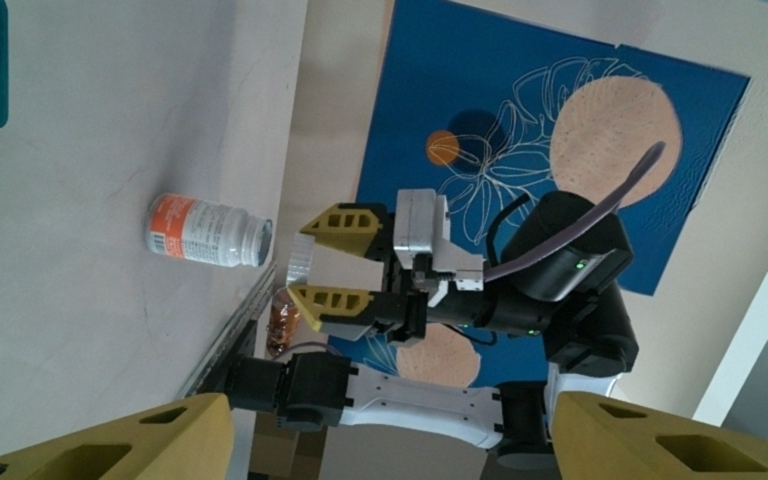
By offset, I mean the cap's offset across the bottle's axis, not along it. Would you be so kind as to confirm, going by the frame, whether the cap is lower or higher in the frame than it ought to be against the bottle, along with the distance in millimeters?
Lower, 8.8 mm

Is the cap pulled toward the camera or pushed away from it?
pushed

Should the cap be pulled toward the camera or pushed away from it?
pulled

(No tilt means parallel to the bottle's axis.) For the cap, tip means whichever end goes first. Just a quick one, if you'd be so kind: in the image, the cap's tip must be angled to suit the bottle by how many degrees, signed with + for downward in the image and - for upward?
-2°

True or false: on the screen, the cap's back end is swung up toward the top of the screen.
True

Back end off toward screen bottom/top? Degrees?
Toward screen top, 2°

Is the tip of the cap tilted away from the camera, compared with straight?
No
